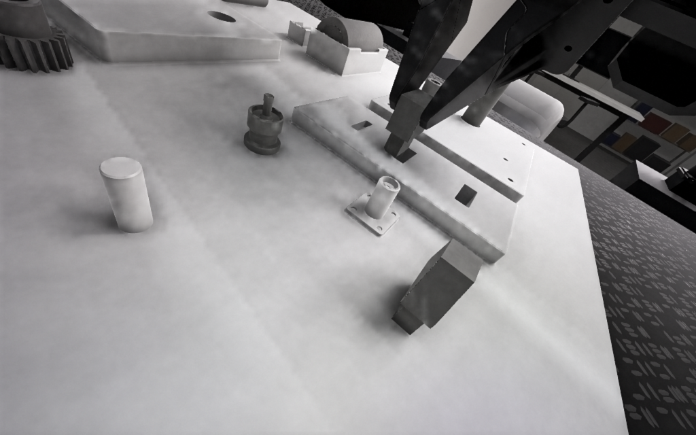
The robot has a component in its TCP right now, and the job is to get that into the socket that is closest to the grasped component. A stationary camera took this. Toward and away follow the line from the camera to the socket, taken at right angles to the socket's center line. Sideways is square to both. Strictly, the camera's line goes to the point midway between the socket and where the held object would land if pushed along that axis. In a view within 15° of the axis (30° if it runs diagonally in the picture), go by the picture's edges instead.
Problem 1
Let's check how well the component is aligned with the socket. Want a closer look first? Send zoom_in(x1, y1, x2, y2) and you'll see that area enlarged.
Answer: zoom_in(340, 70, 450, 180)
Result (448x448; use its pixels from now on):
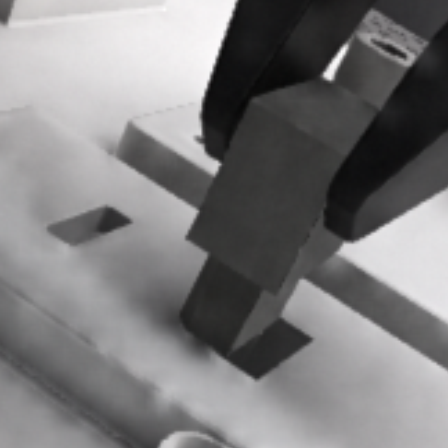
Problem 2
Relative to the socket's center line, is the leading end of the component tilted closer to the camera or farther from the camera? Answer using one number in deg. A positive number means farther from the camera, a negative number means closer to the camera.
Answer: +1
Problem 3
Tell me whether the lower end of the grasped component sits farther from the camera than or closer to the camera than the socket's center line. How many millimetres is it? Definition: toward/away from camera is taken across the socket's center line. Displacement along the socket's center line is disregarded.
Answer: Closer, 3 mm
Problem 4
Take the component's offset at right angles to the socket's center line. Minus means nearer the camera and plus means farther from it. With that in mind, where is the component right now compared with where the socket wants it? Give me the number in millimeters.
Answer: -3 mm
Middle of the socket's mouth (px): x=254, y=336
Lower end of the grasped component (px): x=227, y=319
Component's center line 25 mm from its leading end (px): x=328, y=124
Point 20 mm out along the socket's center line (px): x=335, y=189
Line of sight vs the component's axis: 65 deg
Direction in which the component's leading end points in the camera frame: [-0.32, 0.67, 0.67]
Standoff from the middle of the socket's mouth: 2 mm
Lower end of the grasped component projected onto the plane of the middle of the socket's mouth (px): x=221, y=329
